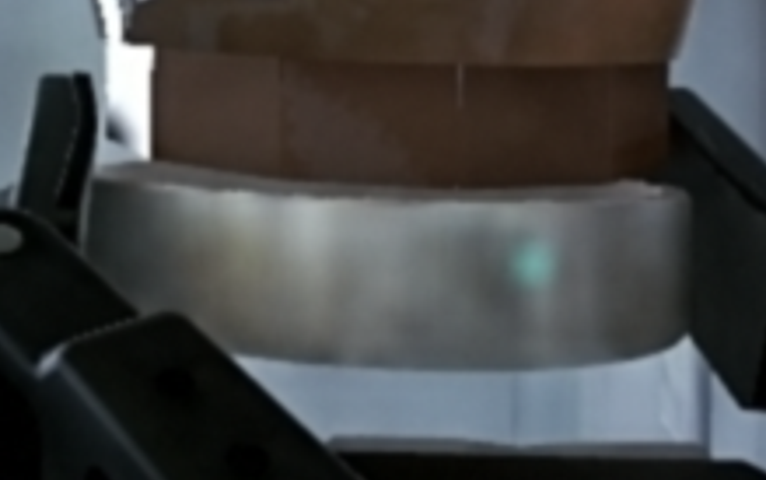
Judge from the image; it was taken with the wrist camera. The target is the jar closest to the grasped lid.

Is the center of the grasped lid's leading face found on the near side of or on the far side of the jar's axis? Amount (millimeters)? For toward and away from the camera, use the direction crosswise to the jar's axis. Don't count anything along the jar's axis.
Hard to tell from this view: somewhere between 6 mm to the near side and 8 mm to the far side. I'd look again from closer, or from another side.
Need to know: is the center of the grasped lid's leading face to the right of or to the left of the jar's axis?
left
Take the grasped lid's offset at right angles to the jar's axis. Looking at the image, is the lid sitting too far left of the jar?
Yes
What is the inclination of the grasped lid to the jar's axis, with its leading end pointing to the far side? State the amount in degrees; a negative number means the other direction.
5
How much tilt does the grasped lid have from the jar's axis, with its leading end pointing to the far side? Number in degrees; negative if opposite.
5
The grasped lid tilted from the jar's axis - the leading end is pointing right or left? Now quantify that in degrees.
left, 1 deg
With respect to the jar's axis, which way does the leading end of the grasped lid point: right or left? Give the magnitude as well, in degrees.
left, 1 deg
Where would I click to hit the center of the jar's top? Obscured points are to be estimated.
(375, 142)
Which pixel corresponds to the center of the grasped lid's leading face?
(367, 175)
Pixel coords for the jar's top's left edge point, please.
(113, 130)
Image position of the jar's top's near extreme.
(375, 187)
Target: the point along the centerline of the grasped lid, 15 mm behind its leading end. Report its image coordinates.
(366, 299)
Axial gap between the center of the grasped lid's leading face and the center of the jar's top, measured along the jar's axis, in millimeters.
4 mm
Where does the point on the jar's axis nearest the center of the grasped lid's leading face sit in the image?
(374, 176)
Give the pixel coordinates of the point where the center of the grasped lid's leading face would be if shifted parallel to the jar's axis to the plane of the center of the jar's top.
(367, 141)
